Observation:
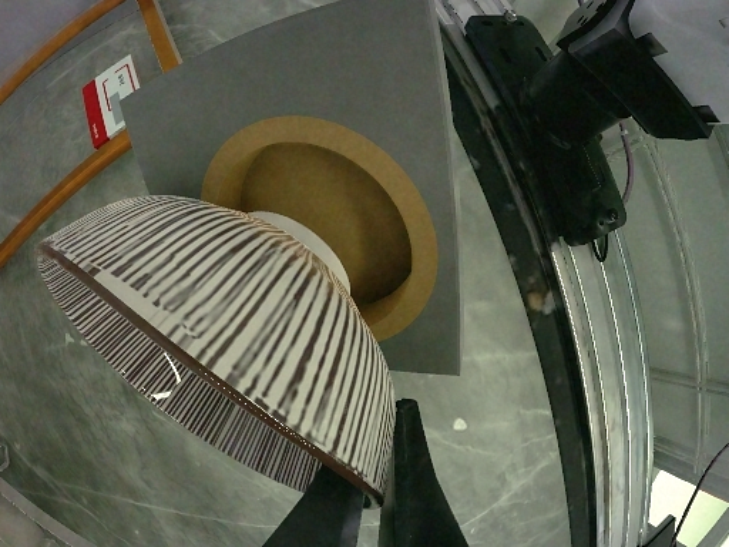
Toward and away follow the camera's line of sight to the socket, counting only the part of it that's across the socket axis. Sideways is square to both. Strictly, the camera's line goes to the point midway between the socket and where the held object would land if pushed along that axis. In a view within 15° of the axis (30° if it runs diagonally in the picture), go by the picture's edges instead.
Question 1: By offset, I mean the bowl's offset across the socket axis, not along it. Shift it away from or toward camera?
Toward
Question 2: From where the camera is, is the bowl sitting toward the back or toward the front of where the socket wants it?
back
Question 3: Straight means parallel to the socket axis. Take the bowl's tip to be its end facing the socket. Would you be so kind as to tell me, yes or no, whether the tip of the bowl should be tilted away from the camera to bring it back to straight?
Yes
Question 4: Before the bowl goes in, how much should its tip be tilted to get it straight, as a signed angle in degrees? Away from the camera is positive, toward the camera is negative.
+10°
